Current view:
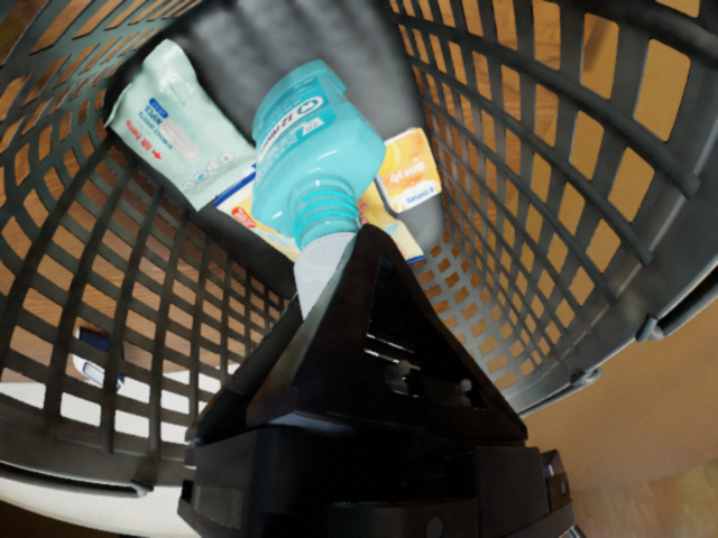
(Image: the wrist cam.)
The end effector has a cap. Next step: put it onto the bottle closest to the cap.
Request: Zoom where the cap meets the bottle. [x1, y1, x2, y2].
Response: [280, 220, 400, 340]
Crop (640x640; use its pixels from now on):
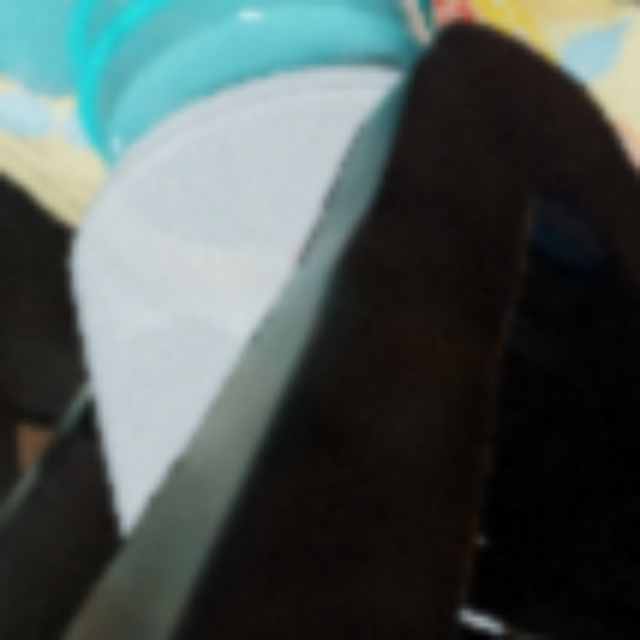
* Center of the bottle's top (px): x=280, y=145
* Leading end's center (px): x=294, y=197
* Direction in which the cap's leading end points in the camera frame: [-0.24, -0.83, 0.50]
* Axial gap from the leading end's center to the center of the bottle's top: 3.0 mm
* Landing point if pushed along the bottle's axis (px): x=286, y=167
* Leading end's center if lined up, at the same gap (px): x=288, y=175

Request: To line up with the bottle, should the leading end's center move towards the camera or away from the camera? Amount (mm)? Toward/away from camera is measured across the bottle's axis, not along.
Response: 2.6 mm towards

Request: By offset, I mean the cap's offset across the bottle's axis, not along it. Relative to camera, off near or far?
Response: Far

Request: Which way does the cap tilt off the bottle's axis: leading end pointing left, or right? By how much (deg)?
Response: 1° right

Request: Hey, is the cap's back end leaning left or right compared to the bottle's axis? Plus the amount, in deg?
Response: 1° left

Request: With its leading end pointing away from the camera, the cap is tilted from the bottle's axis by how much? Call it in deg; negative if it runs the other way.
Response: -6
